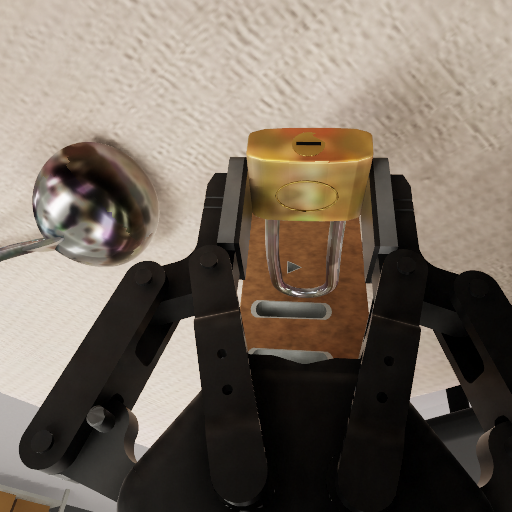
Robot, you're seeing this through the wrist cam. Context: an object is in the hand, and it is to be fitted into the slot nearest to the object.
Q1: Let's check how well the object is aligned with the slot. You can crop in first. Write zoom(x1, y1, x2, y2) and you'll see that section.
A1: zoom(120, 70, 430, 380)
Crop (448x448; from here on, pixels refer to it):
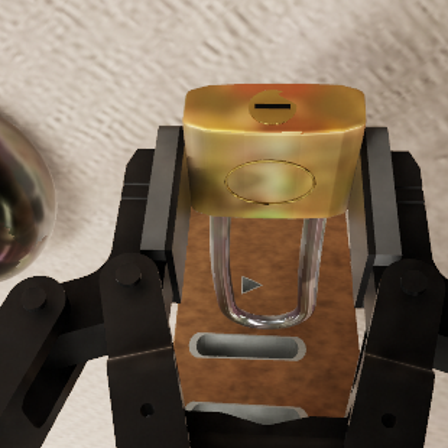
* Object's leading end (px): (266, 326)
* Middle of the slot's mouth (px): (247, 346)
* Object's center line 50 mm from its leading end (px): (269, 241)
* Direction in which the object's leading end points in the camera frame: [0.07, 0.54, 0.84]
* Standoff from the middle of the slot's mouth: 12.3 mm
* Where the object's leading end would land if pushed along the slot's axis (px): (265, 347)

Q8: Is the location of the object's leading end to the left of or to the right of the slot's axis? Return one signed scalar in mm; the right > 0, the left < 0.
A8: 6.4

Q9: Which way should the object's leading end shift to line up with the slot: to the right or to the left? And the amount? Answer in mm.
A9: Left, 6.4 mm

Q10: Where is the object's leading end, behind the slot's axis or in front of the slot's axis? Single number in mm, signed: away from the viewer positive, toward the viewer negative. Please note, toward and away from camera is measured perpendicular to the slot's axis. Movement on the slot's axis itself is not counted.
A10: -0.2

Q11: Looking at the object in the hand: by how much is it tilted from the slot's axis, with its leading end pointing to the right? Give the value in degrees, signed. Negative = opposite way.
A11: 0

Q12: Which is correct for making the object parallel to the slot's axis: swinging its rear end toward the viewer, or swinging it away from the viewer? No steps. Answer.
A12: Away

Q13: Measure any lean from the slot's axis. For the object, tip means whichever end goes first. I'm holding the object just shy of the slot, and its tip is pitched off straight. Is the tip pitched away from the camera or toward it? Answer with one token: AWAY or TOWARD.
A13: AWAY
